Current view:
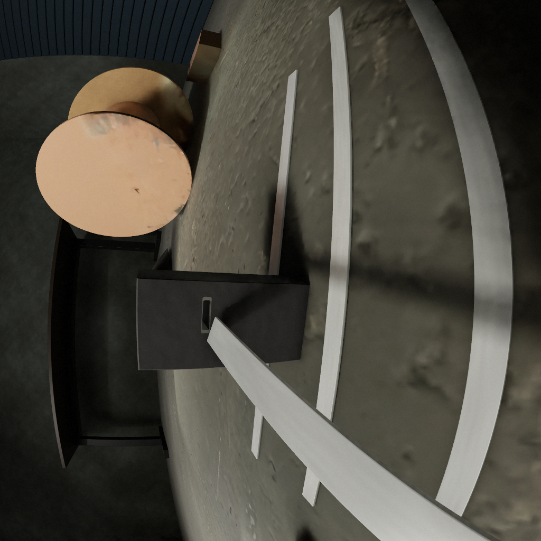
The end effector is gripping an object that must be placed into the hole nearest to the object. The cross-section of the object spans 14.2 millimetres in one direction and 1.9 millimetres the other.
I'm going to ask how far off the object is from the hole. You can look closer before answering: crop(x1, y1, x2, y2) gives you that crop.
crop(150, 280, 250, 380)
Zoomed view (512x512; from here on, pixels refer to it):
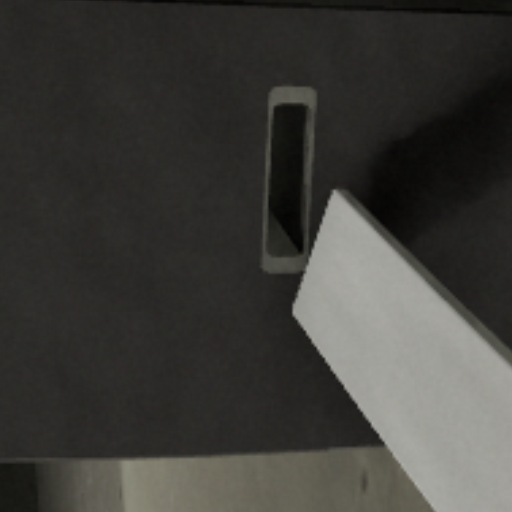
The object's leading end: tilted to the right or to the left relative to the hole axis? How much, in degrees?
Left, 2 degrees
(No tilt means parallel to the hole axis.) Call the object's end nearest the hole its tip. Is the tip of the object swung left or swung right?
It's swung left.
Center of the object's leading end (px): [320, 253]
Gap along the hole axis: 2.2 mm
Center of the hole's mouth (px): [288, 181]
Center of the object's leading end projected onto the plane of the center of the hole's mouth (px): [315, 246]
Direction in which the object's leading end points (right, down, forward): [-0.45, -0.13, 0.88]
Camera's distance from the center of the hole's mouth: 14.7 cm
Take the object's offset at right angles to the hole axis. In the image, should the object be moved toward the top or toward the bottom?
Top
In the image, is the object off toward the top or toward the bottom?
Bottom
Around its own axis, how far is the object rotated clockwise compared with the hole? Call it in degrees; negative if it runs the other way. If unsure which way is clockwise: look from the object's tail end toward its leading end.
16
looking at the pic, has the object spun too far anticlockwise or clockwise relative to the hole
clockwise
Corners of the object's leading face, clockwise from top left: [334, 186], [351, 191], [307, 317], [290, 313]
